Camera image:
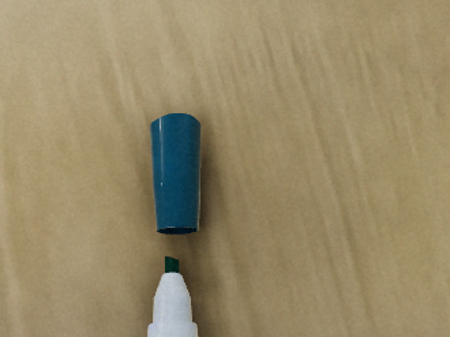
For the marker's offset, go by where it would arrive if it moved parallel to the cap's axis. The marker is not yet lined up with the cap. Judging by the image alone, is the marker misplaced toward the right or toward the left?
Toward the left

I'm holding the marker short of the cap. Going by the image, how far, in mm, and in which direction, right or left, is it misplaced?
3 mm, left

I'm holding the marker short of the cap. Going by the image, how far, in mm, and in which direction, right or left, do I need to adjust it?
3 mm, right

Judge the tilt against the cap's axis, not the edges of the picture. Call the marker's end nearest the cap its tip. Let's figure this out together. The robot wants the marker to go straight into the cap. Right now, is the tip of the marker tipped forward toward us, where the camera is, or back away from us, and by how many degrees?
Back away from us, 15 degrees.
